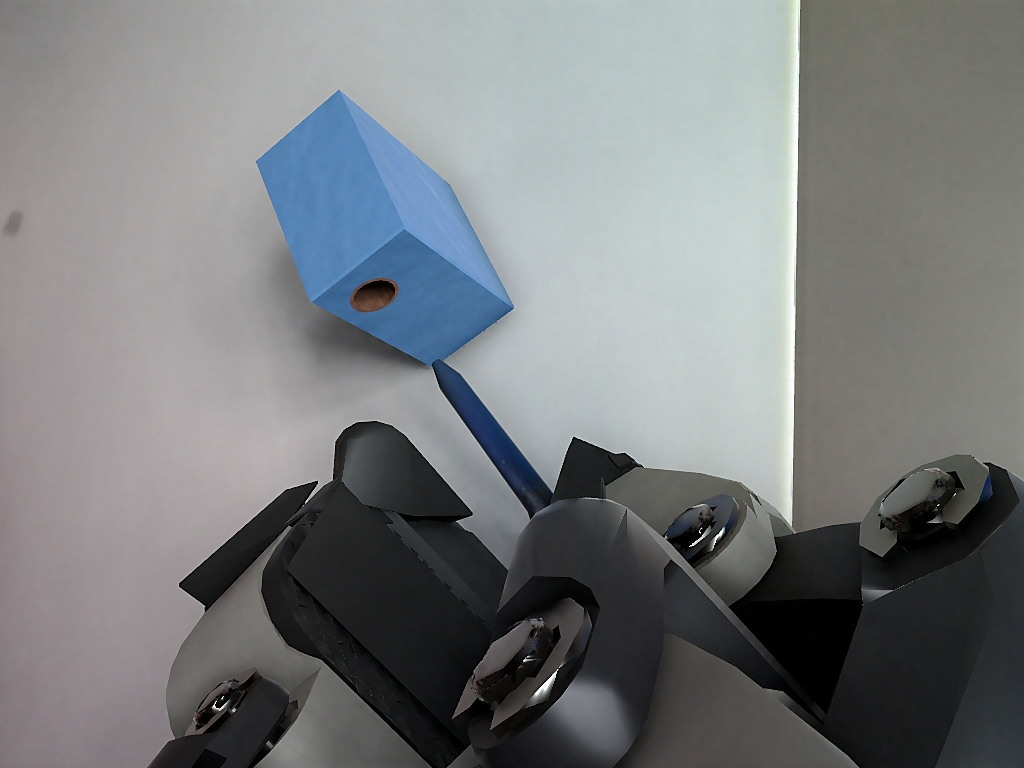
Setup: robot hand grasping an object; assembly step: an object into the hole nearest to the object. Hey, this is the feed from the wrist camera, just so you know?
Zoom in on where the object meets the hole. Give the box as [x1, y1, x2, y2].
[250, 140, 630, 520]
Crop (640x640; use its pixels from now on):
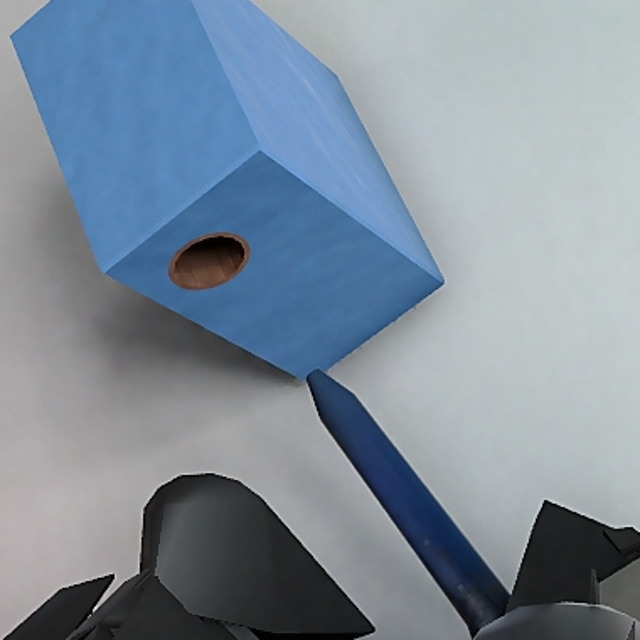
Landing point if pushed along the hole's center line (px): (252, 240)
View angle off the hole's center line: 53 degrees
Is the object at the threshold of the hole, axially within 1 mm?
No
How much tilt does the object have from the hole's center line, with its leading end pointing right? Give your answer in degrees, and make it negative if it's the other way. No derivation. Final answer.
-12
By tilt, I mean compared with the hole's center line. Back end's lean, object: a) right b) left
a
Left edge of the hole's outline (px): (175, 276)
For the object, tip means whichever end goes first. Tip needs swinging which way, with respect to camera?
Away from the camera.
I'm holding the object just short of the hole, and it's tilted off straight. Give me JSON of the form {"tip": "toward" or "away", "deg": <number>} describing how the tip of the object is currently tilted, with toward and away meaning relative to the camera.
{"tip": "toward", "deg": 11}
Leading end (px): (312, 374)
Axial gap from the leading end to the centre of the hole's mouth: 16.7 mm
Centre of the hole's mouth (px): (209, 261)
